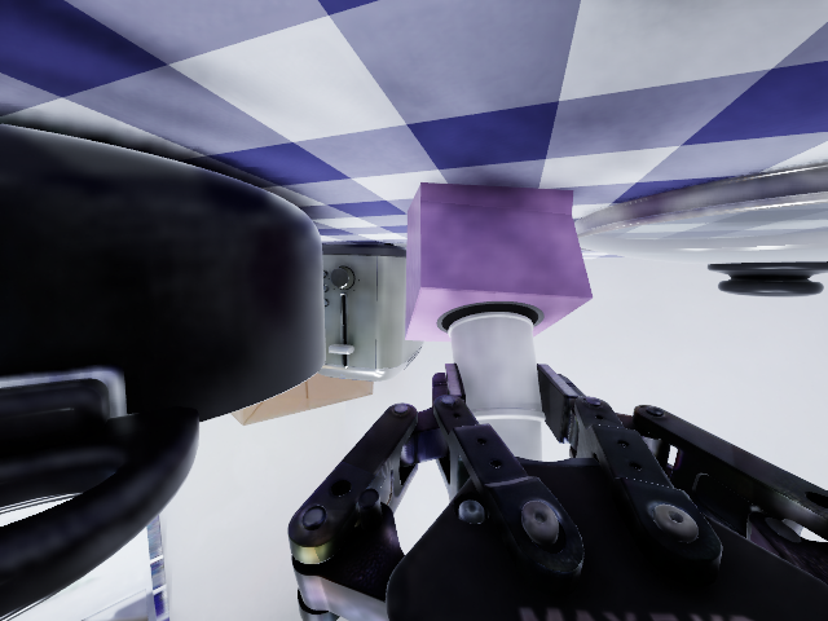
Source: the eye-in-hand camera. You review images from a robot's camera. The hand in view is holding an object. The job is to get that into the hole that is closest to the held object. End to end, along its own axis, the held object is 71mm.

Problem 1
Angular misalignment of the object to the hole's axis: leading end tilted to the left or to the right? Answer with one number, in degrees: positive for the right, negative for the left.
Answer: -1

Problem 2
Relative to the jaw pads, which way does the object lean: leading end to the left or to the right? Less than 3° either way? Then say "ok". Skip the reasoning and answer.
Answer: ok

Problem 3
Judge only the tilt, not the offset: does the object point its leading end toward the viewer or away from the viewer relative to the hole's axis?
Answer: away

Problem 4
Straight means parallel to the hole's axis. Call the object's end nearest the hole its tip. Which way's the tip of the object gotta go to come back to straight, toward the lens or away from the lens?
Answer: Toward
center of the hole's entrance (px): (488, 322)
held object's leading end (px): (489, 329)
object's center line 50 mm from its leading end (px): (500, 424)
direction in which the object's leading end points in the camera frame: [0.01, -0.89, 0.45]
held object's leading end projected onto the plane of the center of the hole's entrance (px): (489, 324)
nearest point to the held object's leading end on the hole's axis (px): (489, 327)
